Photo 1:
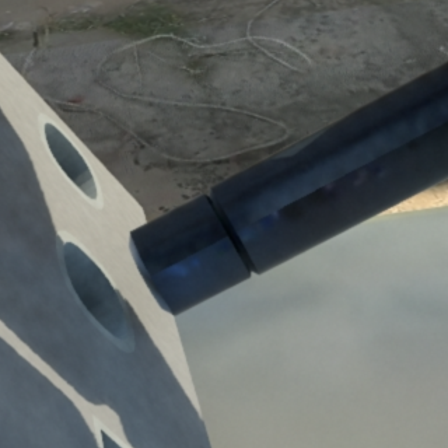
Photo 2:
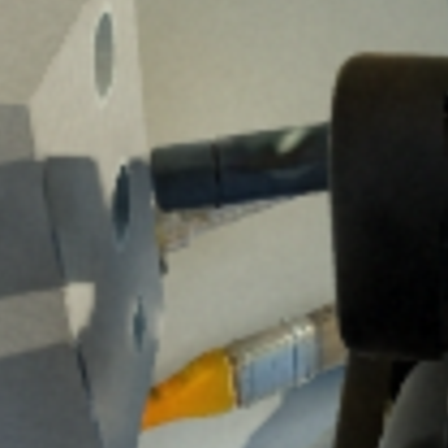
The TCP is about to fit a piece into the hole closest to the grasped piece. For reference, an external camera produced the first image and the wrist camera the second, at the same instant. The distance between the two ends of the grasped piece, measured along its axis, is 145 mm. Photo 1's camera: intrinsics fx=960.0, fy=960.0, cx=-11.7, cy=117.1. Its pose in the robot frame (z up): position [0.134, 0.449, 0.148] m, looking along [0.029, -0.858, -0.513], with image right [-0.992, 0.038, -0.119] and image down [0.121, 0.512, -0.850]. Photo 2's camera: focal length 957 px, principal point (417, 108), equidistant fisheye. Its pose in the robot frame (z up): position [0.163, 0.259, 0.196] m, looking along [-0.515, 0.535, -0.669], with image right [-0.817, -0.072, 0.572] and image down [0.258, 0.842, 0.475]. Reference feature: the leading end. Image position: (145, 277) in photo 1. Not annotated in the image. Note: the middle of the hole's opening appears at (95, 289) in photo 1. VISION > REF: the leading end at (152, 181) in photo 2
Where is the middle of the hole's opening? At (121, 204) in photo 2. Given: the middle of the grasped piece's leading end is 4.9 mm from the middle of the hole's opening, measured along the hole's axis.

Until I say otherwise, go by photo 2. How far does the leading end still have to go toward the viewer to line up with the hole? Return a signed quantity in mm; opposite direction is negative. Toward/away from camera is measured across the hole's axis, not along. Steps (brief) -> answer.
Photo 2: leading end at (152, 181), hole at (121, 204)
Photo 1: leading end at (145, 277), hole at (95, 289)
Let g be the gap along the axis, d the offset away from photo 2's camera, and s the offset downward in photo 2
s ≈ -4.2 mm
In photo 2 it looks 5.2 mm out along the axis: 0.97 g + 0.23 d = 5.2
In photo 1 it looks 1.9 mm across the axis (down is positive): 1.0 d + 0.01 s = 1.9
Solving: g = 4.9 mm, d = 1.9 mm
Final answer: 1.9
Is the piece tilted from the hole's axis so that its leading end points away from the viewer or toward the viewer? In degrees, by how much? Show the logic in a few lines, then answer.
If it were straight, the piece would be seen about 79° from end-on
It's seen about 83° from end-on
Its rear end leans 83 - 79 = 4° away from the viewer, so its leading end points toward the viewer
Final answer: Toward, 4°
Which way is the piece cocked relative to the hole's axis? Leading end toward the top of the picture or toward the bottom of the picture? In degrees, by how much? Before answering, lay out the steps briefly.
Leading end at (152, 181)
30 mm back along its center line: (323, 157)
If it were straight, that would be at (325, 188)
The difference has a component of 31.3 px toward the top of the picture
At about 5.85 px/mm, that's 31.3 / 5.85 = 5.4 mm
Its rear end leans asin(5.4 / 30) = 10° that way, so its leading end points toward the bottom of the picture
Final answer: Down, 10°
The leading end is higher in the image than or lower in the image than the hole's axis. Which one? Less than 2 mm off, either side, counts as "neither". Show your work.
Leading end at (152, 181), hole at (121, 204)
Gap along the axis ≈ 4.9 mm
Pushed straight in, it lands at (125, 179)
Its miss has a component of 24.7 px toward the top of the picture
Scale that way ≈ 5.86 px/mm
Offset = 24.7 / 5.86 = 4.2 mm
Final answer: Higher
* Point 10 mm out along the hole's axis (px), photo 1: (164, 246)
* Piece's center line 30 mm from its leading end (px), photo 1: (370, 160)
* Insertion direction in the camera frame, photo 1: [-0.77, 0.56, 0.30]
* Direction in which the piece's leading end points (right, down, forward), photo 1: [-0.86, 0.48, 0.14]
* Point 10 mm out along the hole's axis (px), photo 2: (178, 207)
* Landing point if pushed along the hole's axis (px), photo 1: (112, 297)
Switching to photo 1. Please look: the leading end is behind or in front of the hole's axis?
Behind
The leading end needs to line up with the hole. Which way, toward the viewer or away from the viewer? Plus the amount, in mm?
Toward, 4.2 mm
